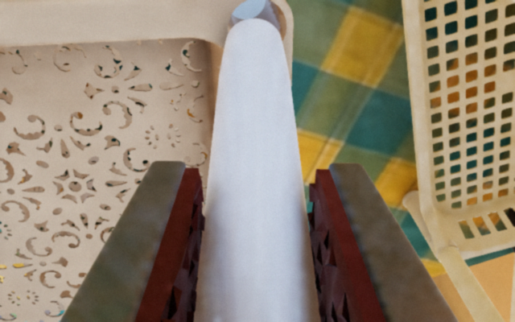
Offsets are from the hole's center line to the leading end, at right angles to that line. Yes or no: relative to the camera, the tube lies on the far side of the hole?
Yes

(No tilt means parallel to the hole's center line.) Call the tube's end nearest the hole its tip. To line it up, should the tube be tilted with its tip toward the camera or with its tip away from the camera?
Tilt it 6° with its tip away from the camera.

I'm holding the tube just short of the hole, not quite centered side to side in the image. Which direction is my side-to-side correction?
Rightward.

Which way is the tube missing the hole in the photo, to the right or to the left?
It's missing it to the left.

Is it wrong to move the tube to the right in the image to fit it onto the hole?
No

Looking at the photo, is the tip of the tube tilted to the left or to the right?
To the right.

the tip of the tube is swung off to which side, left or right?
right
